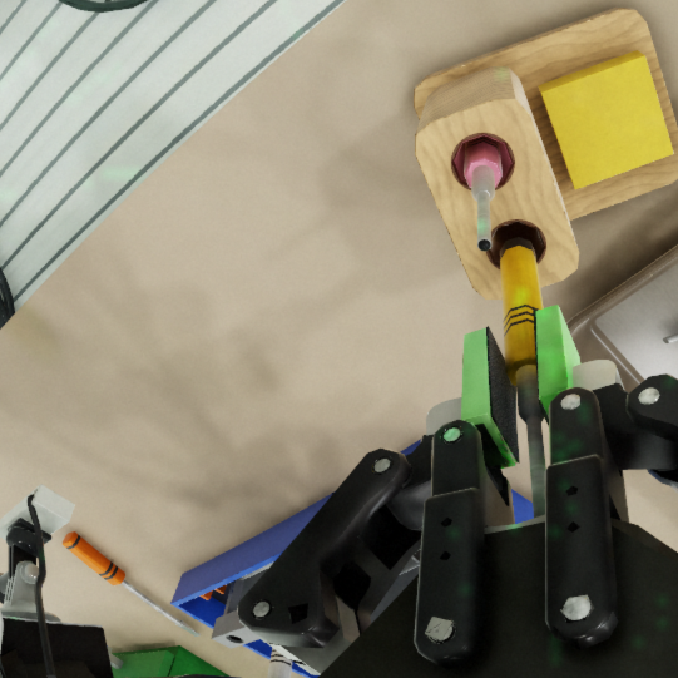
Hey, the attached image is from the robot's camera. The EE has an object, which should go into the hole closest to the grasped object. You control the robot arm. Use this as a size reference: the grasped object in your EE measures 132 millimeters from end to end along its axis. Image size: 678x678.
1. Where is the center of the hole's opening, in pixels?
(516, 246)
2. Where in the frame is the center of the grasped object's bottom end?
(517, 250)
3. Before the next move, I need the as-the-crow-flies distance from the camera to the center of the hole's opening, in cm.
26.0 cm
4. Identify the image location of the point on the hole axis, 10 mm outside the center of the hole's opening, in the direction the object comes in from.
(517, 258)
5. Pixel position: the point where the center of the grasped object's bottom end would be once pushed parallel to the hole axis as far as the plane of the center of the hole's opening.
(517, 247)
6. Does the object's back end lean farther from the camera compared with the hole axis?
Yes
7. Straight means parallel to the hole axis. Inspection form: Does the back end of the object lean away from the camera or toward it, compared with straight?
The back end leans 2° away from the camera.
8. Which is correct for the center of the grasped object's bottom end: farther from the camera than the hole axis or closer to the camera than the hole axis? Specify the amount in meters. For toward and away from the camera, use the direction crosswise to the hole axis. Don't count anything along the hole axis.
0.000 m
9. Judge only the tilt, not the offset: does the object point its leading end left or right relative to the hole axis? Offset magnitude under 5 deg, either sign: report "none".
none
